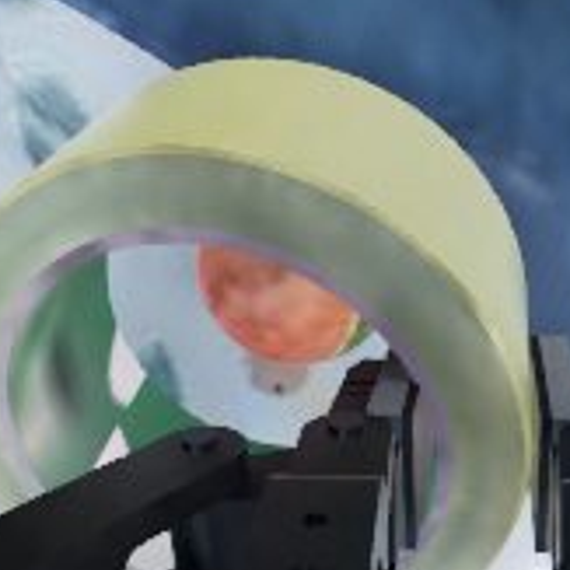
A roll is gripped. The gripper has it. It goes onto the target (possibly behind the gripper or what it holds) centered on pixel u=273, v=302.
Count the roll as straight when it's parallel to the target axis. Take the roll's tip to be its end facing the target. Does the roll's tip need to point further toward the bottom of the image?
Yes

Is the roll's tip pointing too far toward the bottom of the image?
No

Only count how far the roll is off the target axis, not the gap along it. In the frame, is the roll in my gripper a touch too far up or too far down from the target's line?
up

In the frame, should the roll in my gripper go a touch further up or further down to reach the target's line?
down

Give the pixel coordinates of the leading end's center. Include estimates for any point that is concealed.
[273, 304]

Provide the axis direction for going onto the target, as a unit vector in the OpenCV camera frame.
[0.01, -0.38, 0.92]

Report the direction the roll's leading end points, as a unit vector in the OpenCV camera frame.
[0.00, -0.48, 0.88]

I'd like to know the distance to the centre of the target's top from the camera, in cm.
19.4 cm

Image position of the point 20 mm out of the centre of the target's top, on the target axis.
[249, 342]

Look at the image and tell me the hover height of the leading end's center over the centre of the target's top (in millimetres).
8.0

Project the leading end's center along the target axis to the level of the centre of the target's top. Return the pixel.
[282, 290]
